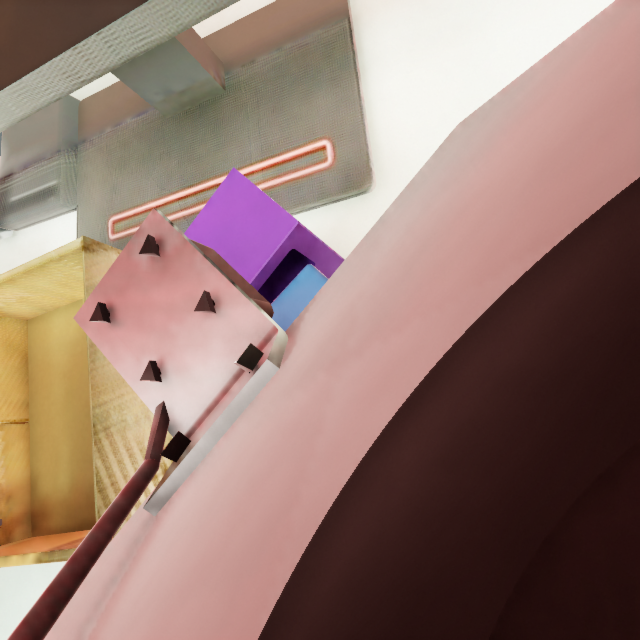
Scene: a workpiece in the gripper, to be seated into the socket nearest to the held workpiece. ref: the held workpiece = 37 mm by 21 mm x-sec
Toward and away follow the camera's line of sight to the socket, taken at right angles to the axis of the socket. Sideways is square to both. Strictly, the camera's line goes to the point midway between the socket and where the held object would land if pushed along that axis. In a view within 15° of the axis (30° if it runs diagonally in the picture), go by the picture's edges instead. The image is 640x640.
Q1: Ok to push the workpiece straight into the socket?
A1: Not yet. Twist the workpiece 7.5° counterclockwise, as seen from its back end. Then guide it straight in.

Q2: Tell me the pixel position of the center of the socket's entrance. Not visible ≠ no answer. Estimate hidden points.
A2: [275, 293]

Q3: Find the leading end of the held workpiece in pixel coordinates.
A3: [284, 302]

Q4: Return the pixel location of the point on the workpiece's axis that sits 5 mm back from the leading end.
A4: [292, 310]

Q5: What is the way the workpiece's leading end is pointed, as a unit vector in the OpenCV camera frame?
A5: [-0.67, -0.63, 0.40]

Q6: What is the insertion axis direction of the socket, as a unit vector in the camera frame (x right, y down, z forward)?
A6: [-0.67, -0.63, 0.40]

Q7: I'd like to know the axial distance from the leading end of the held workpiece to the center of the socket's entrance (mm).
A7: 5.8

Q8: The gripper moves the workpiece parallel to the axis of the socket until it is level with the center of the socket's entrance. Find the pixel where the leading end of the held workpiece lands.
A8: [275, 293]

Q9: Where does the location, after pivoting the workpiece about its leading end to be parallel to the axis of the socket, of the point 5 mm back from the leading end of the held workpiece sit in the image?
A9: [292, 310]
